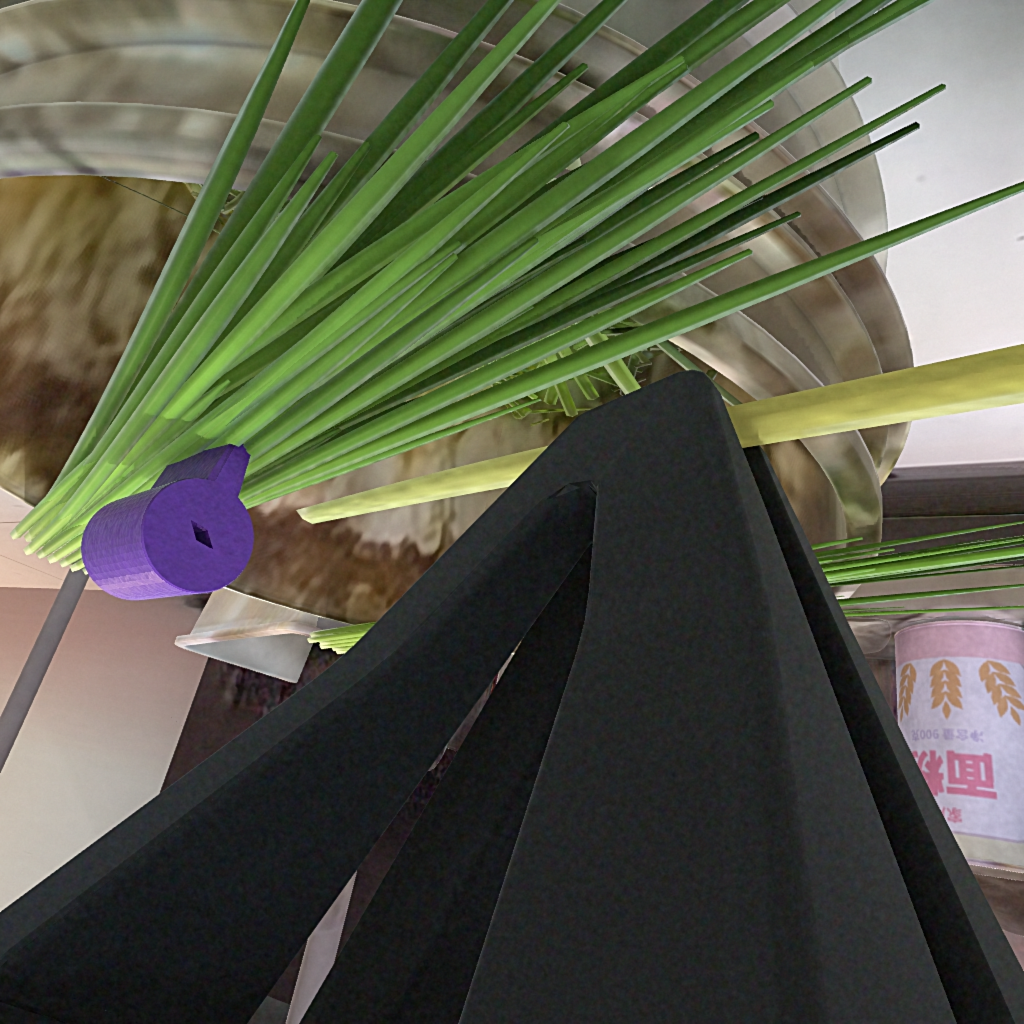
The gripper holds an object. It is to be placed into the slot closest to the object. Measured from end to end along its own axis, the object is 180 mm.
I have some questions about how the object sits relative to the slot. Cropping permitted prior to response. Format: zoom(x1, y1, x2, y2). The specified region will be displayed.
zoom(110, 320, 430, 640)
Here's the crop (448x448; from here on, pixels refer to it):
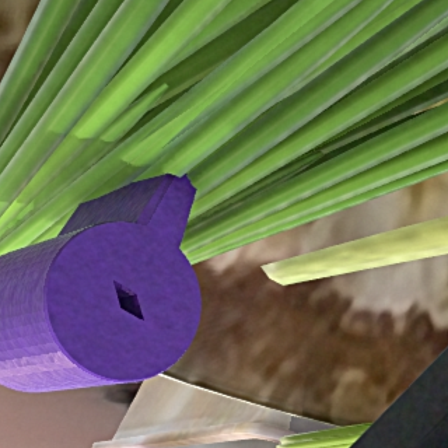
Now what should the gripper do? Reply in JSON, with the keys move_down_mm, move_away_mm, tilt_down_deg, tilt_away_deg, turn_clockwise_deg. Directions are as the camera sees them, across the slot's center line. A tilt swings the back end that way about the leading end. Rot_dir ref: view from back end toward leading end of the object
{"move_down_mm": -0.8, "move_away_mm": -3.1, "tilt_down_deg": -1, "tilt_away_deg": 11, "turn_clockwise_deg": 0}
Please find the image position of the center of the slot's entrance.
(128, 300)
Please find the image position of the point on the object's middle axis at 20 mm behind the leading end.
(337, 263)
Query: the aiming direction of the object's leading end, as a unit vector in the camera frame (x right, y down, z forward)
[-0.63, 0.08, 0.77]
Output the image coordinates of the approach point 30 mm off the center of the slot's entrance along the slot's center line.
(238, 276)
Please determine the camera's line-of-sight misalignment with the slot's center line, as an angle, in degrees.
28
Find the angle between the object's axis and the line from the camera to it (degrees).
23
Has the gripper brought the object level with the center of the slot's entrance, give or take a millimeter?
no
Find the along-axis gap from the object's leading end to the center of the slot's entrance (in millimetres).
32.4
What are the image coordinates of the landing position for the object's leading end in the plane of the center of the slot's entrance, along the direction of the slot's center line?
(148, 301)
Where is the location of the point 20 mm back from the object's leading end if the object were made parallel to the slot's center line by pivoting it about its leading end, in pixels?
(364, 256)
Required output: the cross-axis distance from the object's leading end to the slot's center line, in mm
3.1
